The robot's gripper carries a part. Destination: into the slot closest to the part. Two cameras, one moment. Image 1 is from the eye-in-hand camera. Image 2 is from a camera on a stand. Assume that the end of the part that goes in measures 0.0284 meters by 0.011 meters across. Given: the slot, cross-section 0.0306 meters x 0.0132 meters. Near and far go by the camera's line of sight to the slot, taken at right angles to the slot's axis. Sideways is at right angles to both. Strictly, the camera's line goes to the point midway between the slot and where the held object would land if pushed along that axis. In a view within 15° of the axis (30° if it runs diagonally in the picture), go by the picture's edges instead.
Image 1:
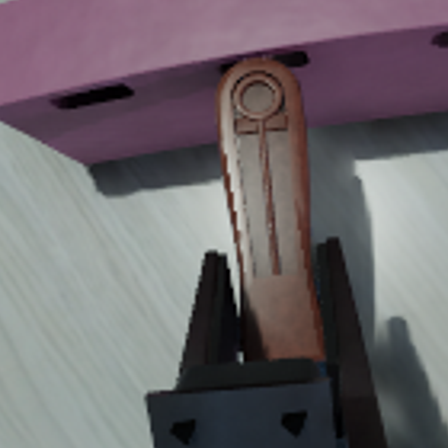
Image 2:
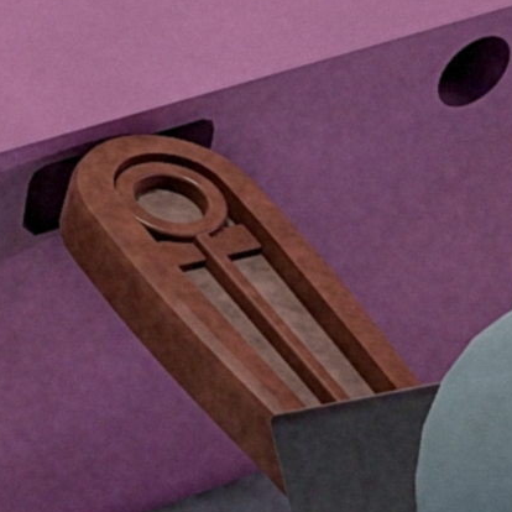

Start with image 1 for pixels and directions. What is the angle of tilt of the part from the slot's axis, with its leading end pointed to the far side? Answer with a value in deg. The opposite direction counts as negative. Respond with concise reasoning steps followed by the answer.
If it were straight, the part would be seen about 66° from end-on
It's seen about 66° from end-on
Its rear end leans 66 - 66 = 0°
So: 0

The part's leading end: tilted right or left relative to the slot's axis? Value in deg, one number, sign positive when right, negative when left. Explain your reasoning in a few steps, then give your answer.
Leading end at (255, 61)
50 mm back along its center line: (269, 208)
If it were straight, that would be at (269, 208)
The difference has a component of 0.9 px right
At about 3.2 px/mm, that's 0.9 / 3.2 = 0.3 mm
Its rear end leans asin(0.3 / 50) = 0° that way
So: 0

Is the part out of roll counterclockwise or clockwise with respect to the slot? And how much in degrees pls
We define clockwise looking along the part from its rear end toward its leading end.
7° clockwise

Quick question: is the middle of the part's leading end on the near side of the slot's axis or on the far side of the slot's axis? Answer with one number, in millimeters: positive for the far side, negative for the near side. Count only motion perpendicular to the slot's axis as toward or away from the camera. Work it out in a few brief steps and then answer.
Image 1: leading end at (255, 61), slot at (263, 64)
Image 2: leading end at (111, 159), slot at (119, 177)
Let g be the gap along the axis, d the offset away from image 1's camera, and s the offset to the right in image 1
s ≈ -2.6 mm
In image 1 it looks -1.3 mm out along the axis: 0.92 g + 0.39 d = -1.3
In image 2 it looks 0.8 mm across the axis (right is positive): -0.72 d + 0.7 s = 0.8
Solving: g = 0.1 mm, d = -3.6 mm
So: -3.6

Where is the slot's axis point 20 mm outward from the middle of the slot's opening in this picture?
(268, 120)

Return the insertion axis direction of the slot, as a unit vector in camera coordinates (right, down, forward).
[-0.09, -0.99, 0.10]

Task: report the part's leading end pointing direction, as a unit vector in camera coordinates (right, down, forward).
[-0.09, -0.99, 0.10]

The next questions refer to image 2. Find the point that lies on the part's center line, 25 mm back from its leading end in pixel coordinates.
(207, 271)

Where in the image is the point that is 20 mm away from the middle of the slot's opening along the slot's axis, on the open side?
(193, 266)

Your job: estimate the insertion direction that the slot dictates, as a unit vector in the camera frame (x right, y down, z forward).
[-0.52, -0.60, 0.61]

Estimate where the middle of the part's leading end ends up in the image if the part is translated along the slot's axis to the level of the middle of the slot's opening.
(111, 158)

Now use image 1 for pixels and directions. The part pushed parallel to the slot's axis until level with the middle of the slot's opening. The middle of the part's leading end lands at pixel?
(254, 61)
